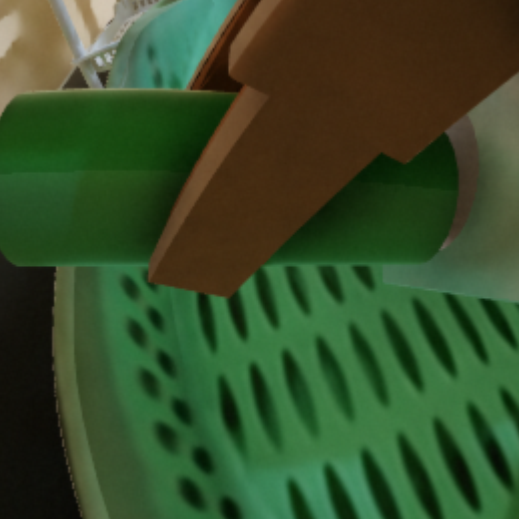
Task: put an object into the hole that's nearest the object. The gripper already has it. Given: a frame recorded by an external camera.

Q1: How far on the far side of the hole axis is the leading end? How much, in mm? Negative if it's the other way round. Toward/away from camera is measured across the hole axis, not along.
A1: -1.4
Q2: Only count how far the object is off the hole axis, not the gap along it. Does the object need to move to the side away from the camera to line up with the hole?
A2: Yes
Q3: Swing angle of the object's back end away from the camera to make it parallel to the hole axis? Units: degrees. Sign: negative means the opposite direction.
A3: 3
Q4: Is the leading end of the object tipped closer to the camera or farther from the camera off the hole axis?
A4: Farther
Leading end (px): x=414, y=191
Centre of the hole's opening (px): x=432, y=174
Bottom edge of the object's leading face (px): x=406, y=263
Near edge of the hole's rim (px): x=478, y=177
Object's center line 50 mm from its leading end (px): x=157, y=177
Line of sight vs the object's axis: 60 degrees
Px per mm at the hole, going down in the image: 4.6
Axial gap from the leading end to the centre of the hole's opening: 4.7 mm
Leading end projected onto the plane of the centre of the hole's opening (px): x=434, y=193
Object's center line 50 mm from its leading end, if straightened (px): x=159, y=179
